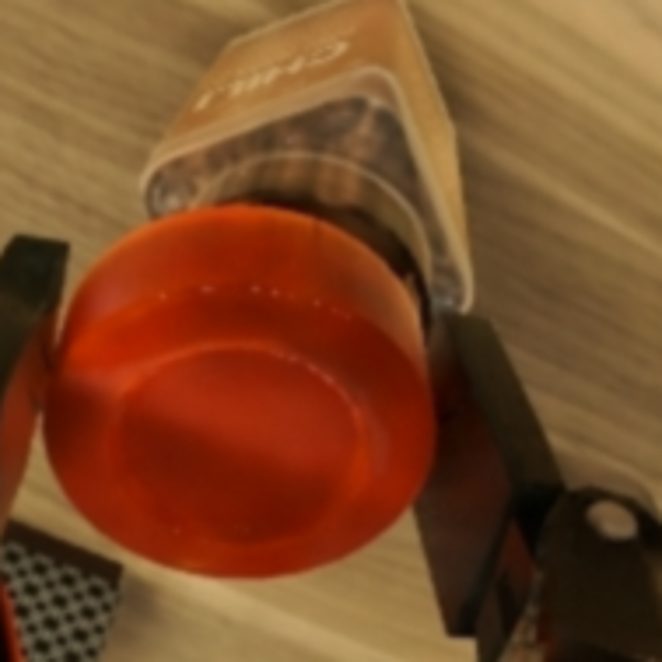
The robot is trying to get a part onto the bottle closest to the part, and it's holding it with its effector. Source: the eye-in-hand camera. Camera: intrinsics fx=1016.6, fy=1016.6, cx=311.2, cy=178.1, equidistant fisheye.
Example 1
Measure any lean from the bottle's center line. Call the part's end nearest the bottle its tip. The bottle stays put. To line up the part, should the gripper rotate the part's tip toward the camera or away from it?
Rotate the tip 3° away from the camera.
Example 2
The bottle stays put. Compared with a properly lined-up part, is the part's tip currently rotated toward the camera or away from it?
The tip is rotated 3° toward the camera.
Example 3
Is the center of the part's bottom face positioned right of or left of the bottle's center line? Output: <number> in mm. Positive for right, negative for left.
-4.6
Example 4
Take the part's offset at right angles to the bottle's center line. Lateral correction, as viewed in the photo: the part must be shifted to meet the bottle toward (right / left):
Right
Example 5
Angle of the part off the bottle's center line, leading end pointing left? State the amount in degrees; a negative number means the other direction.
8
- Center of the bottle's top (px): [290, 318]
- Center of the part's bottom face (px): [241, 365]
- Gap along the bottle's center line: 12.6 mm
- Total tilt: 8 deg
